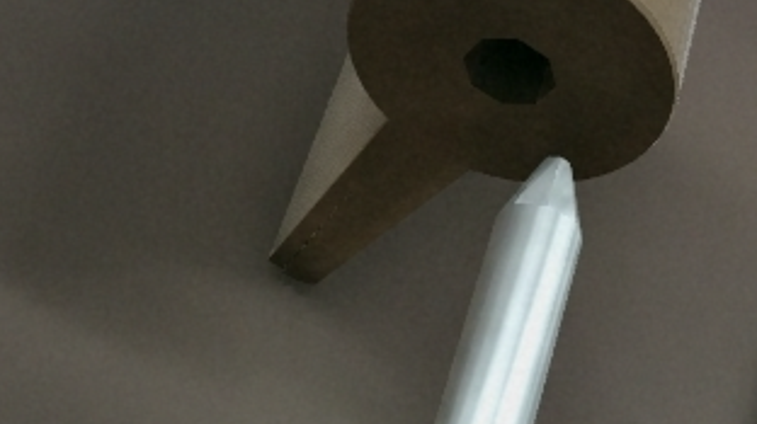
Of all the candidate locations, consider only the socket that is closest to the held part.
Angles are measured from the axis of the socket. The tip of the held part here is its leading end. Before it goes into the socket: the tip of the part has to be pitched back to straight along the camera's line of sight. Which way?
Away from the lens
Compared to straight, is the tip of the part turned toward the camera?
Yes
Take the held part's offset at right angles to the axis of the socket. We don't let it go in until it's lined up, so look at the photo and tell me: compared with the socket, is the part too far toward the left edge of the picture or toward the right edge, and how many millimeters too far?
Toward the right edge, 6.3 mm
